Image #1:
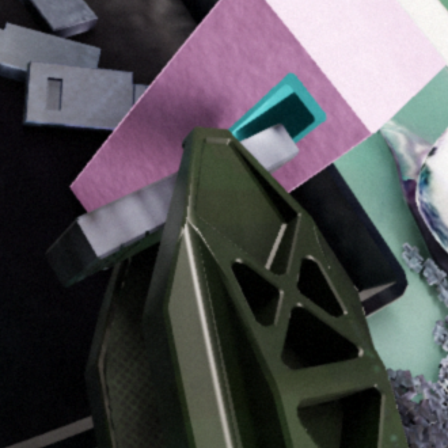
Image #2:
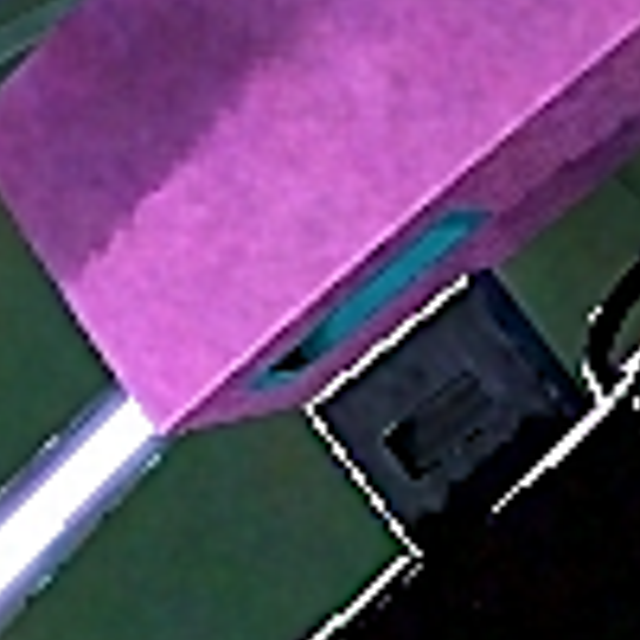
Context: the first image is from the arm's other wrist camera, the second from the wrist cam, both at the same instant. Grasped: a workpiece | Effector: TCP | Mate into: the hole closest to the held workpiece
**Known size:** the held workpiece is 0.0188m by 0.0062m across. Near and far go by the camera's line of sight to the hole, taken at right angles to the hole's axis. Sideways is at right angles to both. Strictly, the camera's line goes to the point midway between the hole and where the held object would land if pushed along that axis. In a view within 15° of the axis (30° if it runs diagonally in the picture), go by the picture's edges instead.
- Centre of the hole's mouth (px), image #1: [268, 129]
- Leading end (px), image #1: [260, 161]
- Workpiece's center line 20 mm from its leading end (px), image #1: [178, 203]
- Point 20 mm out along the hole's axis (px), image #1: [197, 179]
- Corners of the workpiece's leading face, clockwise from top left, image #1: [224, 168], [280, 122], [300, 152], [241, 196]
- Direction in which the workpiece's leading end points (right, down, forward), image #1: [0.68, -0.27, 0.69]
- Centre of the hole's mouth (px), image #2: [367, 301]
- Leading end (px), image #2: [395, 336]
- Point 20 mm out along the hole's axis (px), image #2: [499, 490]
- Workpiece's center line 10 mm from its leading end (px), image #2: [467, 432]
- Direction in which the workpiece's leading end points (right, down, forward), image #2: [-0.60, -0.80, -0.04]
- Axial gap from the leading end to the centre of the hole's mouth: 5 mm
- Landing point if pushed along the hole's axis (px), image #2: [363, 290]
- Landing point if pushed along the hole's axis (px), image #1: [275, 149]
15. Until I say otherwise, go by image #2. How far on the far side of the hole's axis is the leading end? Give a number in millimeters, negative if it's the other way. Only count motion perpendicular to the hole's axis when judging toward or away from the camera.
-4
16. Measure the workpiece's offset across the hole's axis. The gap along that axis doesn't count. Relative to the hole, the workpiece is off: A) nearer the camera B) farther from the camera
A
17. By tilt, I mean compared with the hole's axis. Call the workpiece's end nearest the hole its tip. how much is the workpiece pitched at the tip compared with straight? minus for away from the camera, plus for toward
+7°
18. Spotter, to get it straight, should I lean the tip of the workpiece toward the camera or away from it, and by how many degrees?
Away from the camera, 7°
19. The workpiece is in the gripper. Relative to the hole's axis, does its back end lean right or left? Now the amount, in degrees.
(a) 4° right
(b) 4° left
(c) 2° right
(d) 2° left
c
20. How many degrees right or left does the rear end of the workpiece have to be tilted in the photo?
2° left.
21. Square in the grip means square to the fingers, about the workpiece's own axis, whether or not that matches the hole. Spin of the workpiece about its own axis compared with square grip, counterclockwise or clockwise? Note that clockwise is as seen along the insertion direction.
Clockwise
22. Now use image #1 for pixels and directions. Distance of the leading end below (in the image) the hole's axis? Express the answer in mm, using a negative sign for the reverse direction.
+4
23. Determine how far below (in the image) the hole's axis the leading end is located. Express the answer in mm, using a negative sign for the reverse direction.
+4
